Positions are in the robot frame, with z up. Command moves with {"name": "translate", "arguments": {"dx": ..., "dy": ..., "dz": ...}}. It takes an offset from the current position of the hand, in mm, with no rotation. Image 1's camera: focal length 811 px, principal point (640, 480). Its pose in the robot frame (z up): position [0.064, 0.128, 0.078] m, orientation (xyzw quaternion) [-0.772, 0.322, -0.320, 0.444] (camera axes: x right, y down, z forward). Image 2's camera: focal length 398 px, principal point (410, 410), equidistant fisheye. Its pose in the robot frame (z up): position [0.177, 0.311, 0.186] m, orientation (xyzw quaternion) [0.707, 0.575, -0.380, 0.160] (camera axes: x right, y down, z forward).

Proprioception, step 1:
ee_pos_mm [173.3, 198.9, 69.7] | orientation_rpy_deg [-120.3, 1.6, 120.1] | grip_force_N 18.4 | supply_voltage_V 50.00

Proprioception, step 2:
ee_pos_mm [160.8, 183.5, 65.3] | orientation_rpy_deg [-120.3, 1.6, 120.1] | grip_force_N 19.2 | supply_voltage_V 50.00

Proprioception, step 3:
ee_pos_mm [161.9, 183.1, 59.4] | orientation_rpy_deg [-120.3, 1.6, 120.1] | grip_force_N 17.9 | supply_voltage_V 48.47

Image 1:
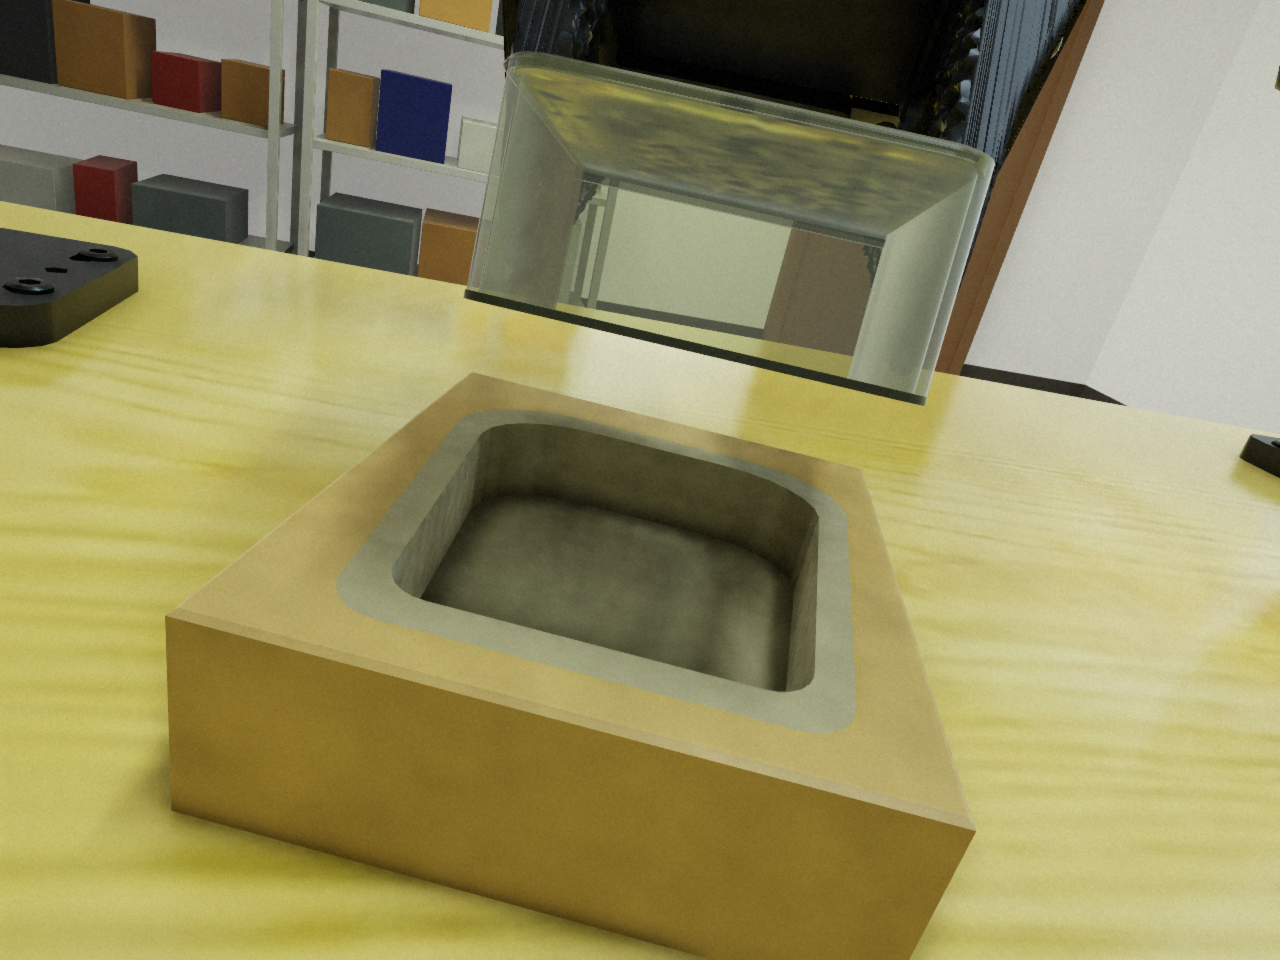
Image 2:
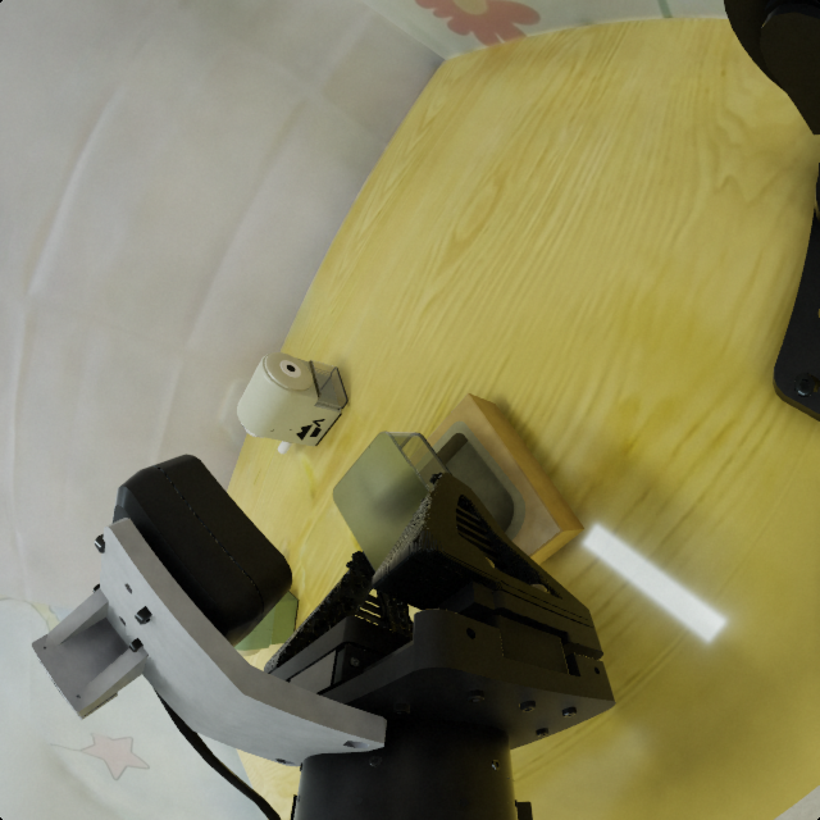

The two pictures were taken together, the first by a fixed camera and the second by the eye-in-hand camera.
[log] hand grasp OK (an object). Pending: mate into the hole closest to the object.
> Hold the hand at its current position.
{"name": "translate", "arguments": {"dx": 0.0, "dy": 0.0, "dz": 0.0}}
